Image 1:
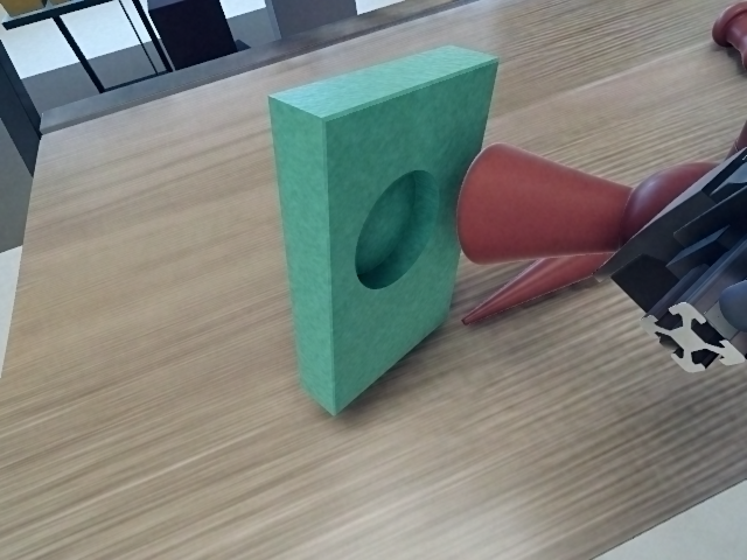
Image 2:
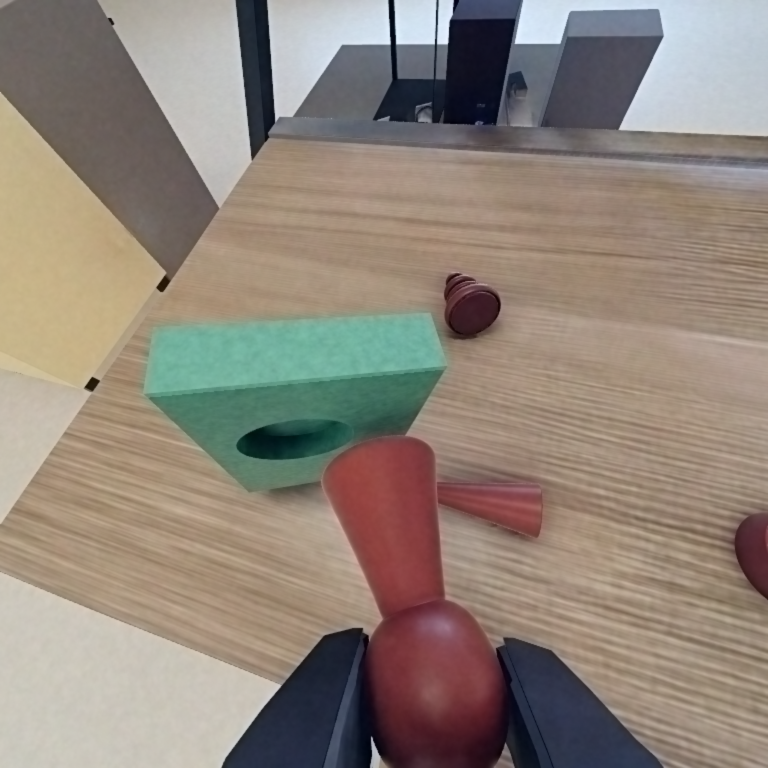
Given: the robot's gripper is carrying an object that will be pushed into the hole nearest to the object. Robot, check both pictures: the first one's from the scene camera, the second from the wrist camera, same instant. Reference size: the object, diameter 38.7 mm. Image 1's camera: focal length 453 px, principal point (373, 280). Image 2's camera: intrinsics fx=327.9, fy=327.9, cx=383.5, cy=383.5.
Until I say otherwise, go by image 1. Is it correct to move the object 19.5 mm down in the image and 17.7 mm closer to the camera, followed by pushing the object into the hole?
No. Swing the object's back end 13° down in the image and 9° farther from the camera, pivoting on its leading end. Then make that move, and slide it straight in.
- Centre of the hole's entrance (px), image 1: (400, 232)
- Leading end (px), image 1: (487, 205)
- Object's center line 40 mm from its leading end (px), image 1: (622, 224)
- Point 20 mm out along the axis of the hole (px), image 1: (452, 260)
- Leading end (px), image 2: (378, 466)
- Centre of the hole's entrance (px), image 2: (298, 441)
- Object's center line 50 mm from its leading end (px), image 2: (426, 650)
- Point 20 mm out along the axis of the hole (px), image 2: (302, 500)
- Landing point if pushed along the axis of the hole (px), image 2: (371, 427)
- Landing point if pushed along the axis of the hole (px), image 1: (450, 188)
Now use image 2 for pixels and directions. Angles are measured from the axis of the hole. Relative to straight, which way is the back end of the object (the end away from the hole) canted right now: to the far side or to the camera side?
Camera side
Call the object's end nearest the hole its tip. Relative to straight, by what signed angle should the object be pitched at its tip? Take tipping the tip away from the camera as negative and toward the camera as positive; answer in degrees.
+16°
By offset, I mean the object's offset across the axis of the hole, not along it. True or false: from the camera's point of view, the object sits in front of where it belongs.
True
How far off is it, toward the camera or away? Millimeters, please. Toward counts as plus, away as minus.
+3.6 mm
